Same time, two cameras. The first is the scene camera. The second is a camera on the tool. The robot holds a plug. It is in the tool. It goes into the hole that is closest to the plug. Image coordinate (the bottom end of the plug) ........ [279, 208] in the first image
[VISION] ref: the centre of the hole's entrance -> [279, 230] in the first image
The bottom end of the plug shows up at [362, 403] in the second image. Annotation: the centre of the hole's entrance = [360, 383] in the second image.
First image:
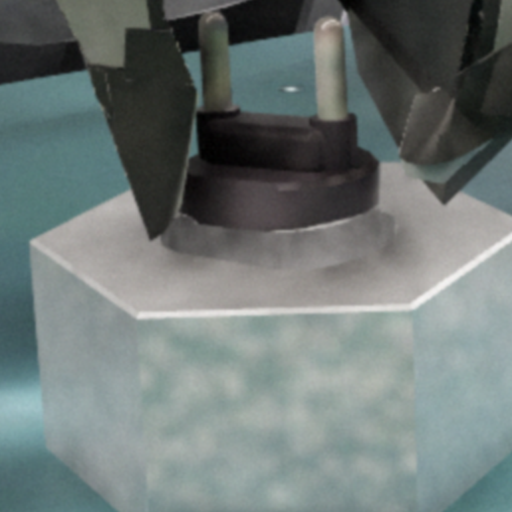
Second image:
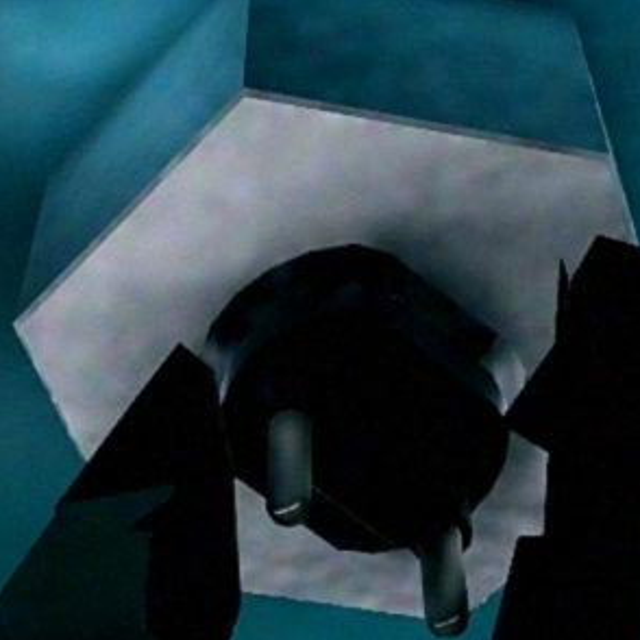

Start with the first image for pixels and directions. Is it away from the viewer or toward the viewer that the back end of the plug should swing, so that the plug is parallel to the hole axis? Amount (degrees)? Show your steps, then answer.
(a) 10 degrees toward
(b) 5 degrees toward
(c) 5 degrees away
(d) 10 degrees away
If it were straight, the plug would be seen about 71° from end-on
It's seen about 76° from end-on
Its back end leans 76 - 71 = 5° away from the viewer, so its leading end points toward the viewer
So: b
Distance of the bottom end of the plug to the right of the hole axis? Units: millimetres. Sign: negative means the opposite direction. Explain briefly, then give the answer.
Leading end at [279, 208], hole at [279, 230]
Gap along the axis ≈ 3.3 mm
Pushed straight in, it lands at [280, 230]
Its miss has a component of 1.3 px to the right
Scale that way ≈ 7.02 px/mm
Offset = 1.3 / 7.02 = 0.2 mm
So: +0.2
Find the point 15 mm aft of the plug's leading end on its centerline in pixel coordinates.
[274, 105]
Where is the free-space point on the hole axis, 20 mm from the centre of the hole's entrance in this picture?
[273, 95]
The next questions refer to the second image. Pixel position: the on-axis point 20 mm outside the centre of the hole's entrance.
[364, 510]
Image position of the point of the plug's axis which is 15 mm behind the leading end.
[366, 489]
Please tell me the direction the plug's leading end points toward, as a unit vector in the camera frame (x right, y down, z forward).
[-0.03, -0.45, 0.89]
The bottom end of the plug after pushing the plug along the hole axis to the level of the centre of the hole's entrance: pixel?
[362, 383]
